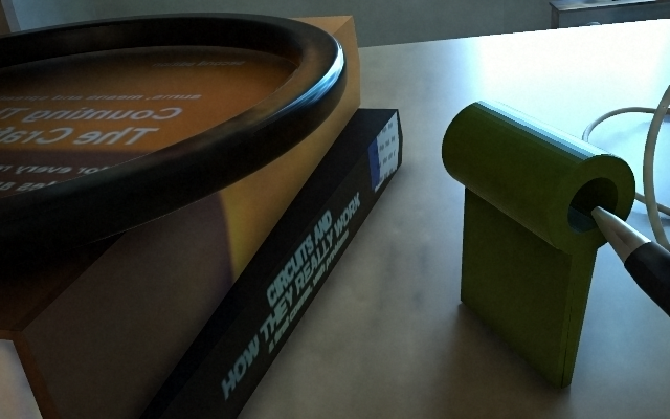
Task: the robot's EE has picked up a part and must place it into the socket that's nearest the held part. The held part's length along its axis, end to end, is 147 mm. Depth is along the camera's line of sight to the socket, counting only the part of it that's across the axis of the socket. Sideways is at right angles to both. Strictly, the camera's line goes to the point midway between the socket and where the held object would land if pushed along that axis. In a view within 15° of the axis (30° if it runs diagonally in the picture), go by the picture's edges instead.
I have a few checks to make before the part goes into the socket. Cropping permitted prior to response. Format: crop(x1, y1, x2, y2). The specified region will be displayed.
crop(490, 140, 670, 320)
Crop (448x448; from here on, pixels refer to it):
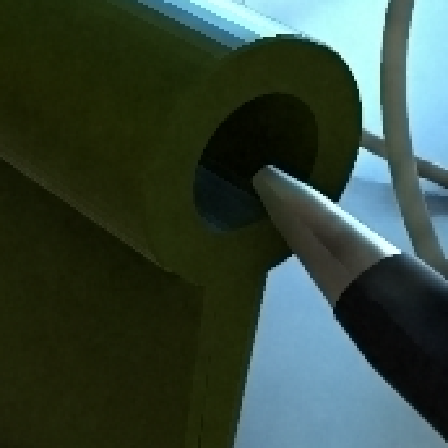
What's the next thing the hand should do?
Tilt the part's rear end 14.6° up in the image and 14.2° toward the camera, pivoting on its leading end. Then push it straight in.
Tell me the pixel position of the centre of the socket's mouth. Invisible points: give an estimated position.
[256, 165]
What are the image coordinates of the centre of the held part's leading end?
[263, 174]
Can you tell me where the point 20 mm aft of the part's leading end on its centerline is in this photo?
[401, 317]
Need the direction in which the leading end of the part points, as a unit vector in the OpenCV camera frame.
[-0.42, -0.66, 0.62]
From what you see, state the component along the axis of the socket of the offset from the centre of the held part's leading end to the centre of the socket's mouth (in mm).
2 mm
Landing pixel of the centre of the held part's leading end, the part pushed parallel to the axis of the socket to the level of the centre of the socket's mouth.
[251, 168]
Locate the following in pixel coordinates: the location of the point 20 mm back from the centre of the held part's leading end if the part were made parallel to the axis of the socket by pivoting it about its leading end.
[414, 261]
